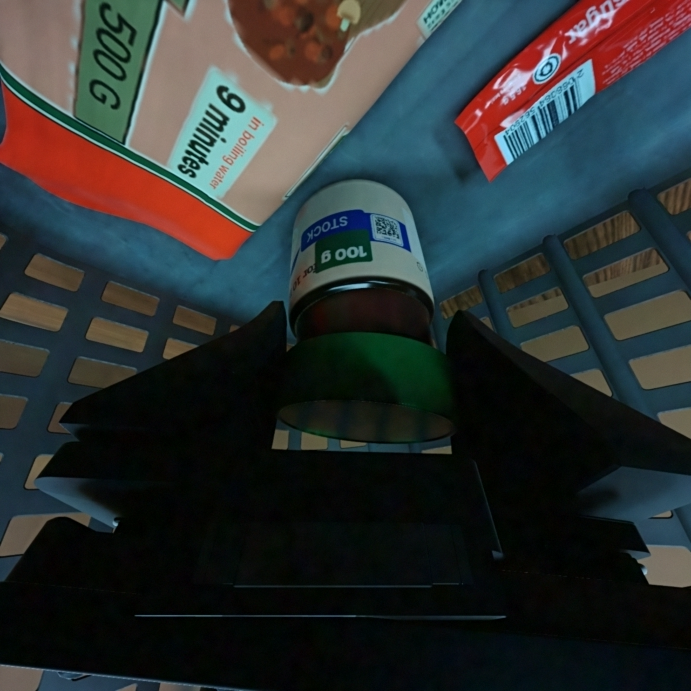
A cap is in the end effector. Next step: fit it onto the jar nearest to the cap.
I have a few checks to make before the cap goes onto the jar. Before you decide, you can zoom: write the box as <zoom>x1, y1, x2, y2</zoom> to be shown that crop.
<zoom>200, 200, 500, 500</zoom>
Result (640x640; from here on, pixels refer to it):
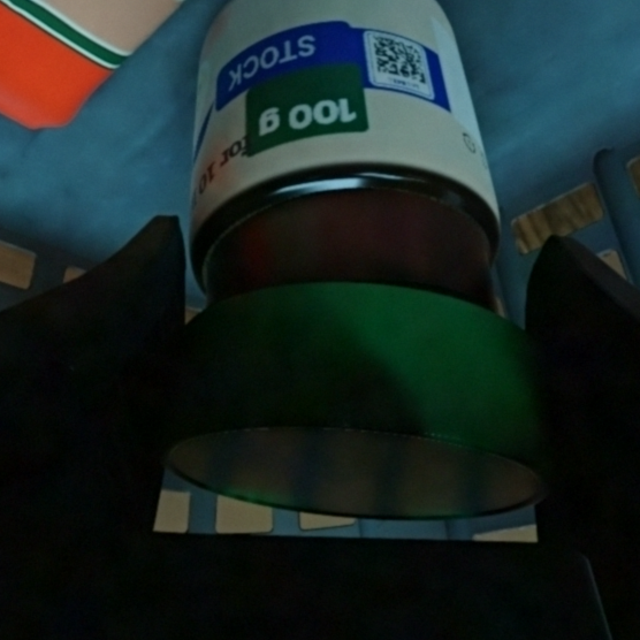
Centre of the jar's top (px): x=352, y=354
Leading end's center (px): x=356, y=371
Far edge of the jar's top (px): x=357, y=402
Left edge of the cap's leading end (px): x=185, y=364
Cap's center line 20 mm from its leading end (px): x=350, y=481
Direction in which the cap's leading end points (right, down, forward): [0.09, -0.88, 0.46]
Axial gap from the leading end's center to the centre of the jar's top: 7.0 mm
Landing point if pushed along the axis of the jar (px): x=353, y=337
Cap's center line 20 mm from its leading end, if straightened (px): x=366, y=481

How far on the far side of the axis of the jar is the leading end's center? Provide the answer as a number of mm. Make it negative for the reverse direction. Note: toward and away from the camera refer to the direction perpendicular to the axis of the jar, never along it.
-8.2

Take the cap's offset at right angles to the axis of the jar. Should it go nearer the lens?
No

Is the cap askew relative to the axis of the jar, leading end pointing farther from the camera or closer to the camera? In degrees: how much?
Farther, 1 degree

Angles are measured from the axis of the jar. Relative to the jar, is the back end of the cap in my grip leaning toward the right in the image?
No

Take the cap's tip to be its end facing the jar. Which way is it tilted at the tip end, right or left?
right

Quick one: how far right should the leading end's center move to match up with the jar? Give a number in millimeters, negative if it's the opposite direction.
-0.5
